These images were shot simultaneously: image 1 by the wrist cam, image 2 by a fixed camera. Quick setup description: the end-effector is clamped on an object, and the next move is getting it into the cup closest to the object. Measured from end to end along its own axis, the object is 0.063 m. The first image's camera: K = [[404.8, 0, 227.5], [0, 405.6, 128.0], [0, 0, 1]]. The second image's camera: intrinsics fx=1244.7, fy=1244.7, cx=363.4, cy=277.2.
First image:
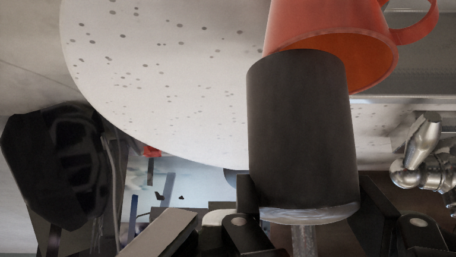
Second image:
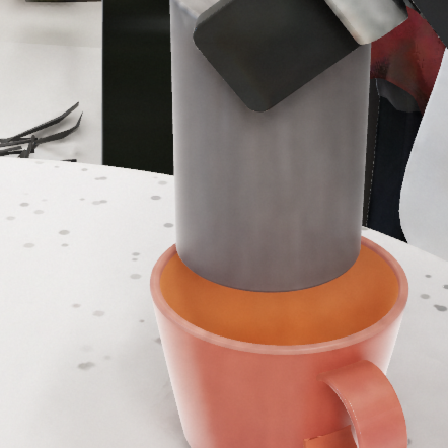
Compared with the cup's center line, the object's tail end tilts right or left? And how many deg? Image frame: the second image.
0°

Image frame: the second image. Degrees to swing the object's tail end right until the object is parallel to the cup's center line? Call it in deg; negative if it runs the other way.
0

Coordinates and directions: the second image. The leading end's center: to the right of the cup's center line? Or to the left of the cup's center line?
left

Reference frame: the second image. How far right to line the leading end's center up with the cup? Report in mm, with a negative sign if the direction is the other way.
3

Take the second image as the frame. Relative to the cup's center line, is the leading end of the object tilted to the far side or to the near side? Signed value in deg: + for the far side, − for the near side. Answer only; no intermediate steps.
1

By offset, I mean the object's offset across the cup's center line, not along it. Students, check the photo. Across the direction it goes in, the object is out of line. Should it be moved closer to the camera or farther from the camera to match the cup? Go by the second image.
Closer

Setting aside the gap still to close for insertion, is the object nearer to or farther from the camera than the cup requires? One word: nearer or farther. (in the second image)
farther

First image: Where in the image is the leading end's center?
(294, 74)

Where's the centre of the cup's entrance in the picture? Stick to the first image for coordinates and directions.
(327, 70)

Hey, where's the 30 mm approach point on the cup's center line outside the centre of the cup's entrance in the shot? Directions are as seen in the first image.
(334, 134)

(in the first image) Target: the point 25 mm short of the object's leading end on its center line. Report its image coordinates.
(298, 127)

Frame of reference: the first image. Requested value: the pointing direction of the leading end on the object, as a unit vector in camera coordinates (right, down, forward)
[-0.01, -0.93, 0.38]

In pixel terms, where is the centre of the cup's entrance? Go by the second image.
(280, 277)

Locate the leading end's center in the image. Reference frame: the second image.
(268, 245)

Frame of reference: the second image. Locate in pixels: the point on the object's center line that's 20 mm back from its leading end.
(270, 169)

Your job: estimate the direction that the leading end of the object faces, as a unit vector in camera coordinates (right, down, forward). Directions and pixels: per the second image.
[-0.05, 0.85, 0.52]

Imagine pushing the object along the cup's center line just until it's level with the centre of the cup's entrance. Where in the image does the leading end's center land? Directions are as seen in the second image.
(268, 247)

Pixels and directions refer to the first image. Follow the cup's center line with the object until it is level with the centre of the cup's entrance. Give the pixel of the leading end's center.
(294, 73)

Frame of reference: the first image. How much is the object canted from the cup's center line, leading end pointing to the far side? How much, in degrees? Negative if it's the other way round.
-1
